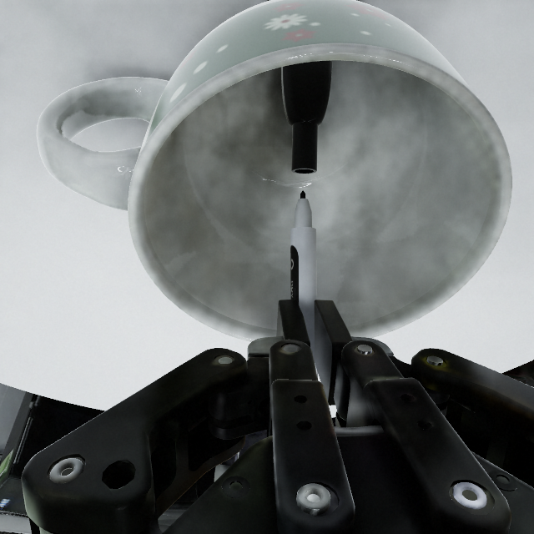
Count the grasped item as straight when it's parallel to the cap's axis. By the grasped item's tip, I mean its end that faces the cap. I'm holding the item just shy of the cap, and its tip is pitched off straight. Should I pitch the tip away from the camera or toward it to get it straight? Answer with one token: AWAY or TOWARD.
TOWARD
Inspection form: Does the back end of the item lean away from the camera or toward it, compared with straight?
The back end leans 7° toward the camera.
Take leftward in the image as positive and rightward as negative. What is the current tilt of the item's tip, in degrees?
2°
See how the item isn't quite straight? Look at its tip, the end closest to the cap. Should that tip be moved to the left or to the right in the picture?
Right
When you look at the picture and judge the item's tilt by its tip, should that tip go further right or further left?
The tip should go further right.
